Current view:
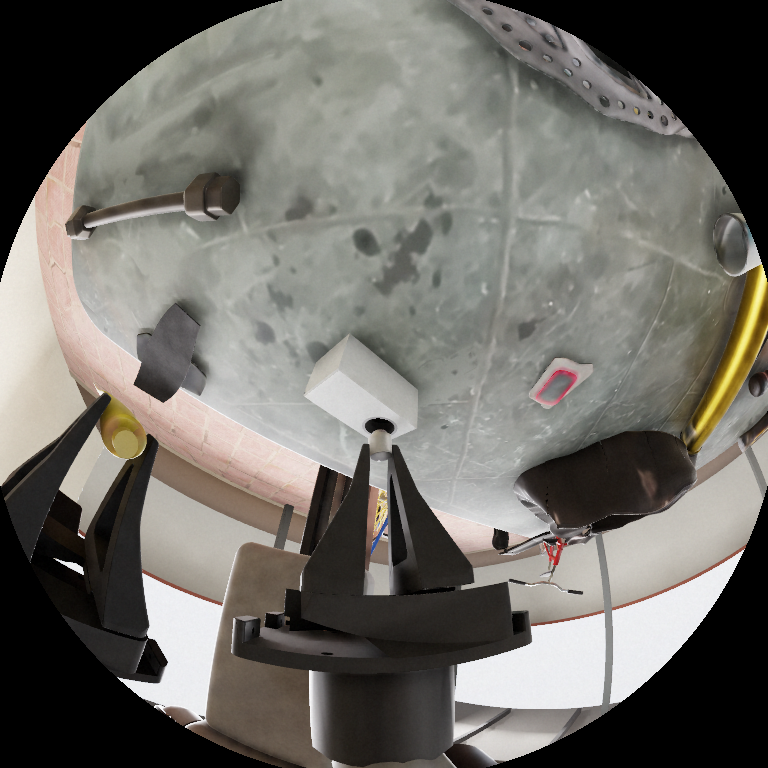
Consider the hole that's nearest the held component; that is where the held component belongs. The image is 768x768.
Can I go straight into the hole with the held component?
Not yet. Swing the held component's rear end 11° left, pivoting on its leading end. Then slide it straight in.
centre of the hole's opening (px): (379, 427)
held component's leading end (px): (379, 432)
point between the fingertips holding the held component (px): (379, 449)
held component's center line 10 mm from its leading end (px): (380, 449)
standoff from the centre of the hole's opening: 3.9 mm
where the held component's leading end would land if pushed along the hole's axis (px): (380, 427)
